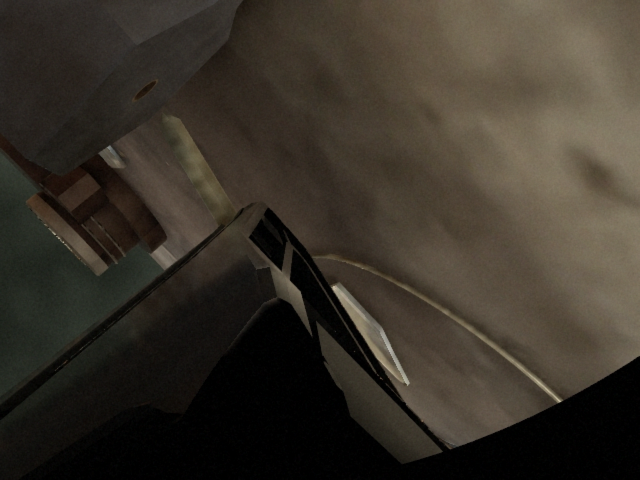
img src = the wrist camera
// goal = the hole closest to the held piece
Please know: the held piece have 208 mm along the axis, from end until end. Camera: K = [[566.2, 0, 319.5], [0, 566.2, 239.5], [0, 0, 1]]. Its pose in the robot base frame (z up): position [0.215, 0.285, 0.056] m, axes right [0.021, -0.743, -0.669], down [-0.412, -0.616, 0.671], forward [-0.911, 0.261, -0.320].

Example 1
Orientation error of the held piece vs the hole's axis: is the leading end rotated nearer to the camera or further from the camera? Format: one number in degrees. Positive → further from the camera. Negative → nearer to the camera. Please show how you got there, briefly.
If it were straight, the held piece would be seen about 81° from end-on
It's seen about 63° from end-on
Its tail end leans 81 - 63 = 18° nearer to the camera, so its leading end points further from the camera
=> 18
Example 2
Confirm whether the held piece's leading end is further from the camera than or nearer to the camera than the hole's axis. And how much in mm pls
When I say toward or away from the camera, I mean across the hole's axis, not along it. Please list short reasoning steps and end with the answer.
Leading end at (161, 111), hole at (145, 90)
Gap along the axis ≈ 3.2 mm
Pushed straight in, it lands at (149, 97)
Its miss has a component of 7.5 px further from the camera
Scale that way ≈ 1.26 px/mm
Offset = 7.5 / 1.26 = 6.0 mm
=> 6.0 mm further
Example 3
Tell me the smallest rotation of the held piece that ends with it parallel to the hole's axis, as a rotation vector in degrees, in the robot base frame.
[13, -7, -14]
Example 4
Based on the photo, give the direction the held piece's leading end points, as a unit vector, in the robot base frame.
[0.21, 0.95, -0.25]
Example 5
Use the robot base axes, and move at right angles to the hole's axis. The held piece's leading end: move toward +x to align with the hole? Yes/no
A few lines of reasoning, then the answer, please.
Move to the right ≈ 0.3 mm, along [0.24, -0.12, -0.96]
Move further from the camera ≈ -6.0 mm, along [-0.86, 0.43, -0.27]
x: 0.3 × 0.24 + -6.0 × -0.86 = 5.2 mm
=> yes
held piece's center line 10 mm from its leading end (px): (190, 157)
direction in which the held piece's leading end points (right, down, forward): [-0.53, -0.84, 0.14]
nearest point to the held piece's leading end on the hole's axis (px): (158, 105)
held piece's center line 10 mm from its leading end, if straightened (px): (201, 154)
